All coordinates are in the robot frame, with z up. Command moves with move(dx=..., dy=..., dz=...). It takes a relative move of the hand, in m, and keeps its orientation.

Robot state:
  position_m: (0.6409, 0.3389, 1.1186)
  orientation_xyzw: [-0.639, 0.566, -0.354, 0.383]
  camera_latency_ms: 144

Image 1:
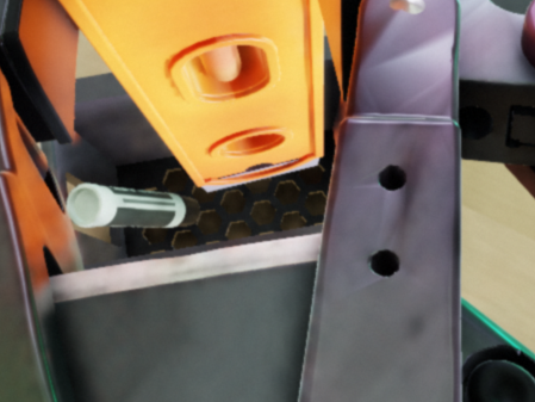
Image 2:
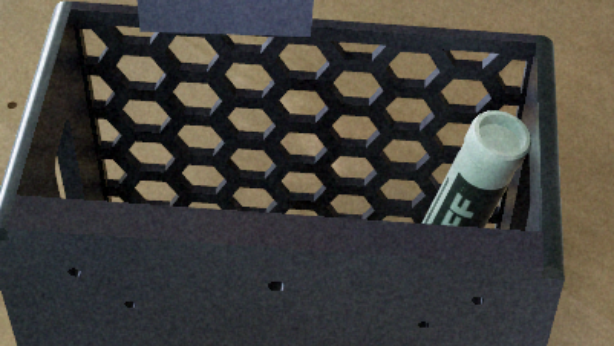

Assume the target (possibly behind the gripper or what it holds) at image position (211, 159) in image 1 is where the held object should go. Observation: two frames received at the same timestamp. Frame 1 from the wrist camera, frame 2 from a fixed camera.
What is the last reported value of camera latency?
144 ms
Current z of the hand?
1.1186 m
